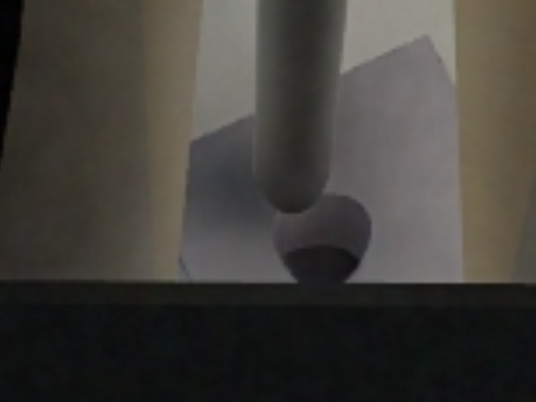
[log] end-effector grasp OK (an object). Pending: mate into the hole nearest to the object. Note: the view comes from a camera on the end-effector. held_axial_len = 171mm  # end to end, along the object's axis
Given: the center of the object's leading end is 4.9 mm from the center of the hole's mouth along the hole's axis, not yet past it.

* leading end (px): (292,174)
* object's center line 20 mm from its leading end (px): (297,99)
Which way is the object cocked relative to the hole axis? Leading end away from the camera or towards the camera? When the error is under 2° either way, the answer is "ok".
ok
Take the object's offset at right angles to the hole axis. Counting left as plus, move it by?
-3.1 mm
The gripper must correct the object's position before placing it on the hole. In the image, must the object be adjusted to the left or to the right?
To the right
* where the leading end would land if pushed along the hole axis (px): (291,190)
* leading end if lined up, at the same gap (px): (323,222)
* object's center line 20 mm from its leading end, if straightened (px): (295,99)
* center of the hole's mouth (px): (322,238)
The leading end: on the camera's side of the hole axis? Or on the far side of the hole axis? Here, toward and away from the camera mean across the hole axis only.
far side
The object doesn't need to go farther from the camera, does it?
No, it doesn't.
